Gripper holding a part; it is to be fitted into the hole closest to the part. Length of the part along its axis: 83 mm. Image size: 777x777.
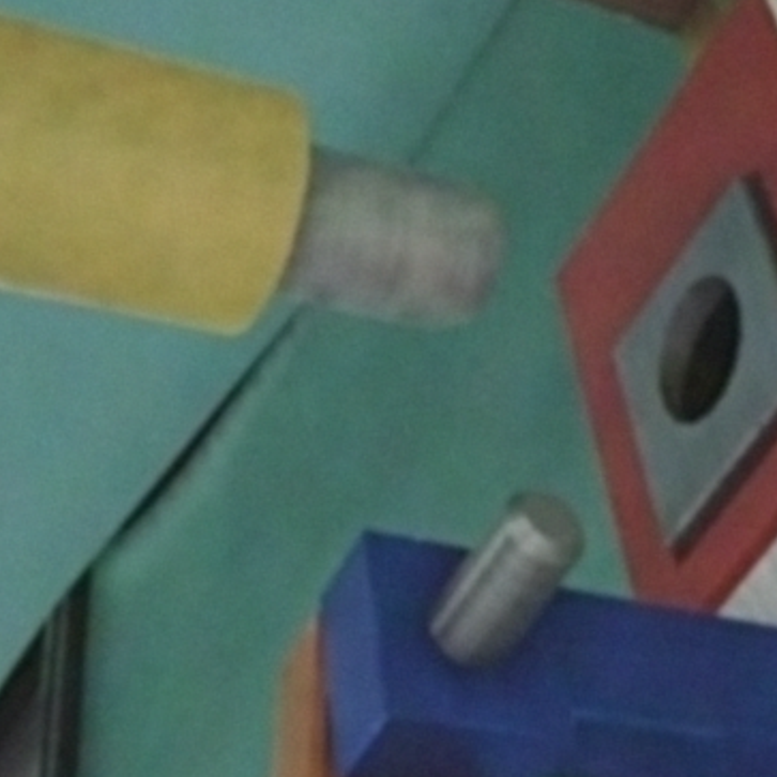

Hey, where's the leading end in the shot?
[476, 261]

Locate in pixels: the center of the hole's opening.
[699, 349]

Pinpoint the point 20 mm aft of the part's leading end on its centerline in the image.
[273, 213]

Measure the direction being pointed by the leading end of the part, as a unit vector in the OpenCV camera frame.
[0.85, 0.24, 0.46]

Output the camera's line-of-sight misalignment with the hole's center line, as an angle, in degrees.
60°

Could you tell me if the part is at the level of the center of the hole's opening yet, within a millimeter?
No

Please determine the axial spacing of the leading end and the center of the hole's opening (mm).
23 mm

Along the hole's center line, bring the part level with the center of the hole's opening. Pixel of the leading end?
[682, 316]

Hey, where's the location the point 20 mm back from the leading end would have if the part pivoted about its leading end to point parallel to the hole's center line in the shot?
[274, 206]

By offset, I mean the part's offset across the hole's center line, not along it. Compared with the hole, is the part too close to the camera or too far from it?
Too far

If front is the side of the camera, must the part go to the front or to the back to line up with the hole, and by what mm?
To the front, 5 mm.

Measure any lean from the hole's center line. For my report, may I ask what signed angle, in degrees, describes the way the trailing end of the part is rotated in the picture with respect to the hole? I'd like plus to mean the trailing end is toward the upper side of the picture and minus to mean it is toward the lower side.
-2°

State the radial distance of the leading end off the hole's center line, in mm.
5 mm
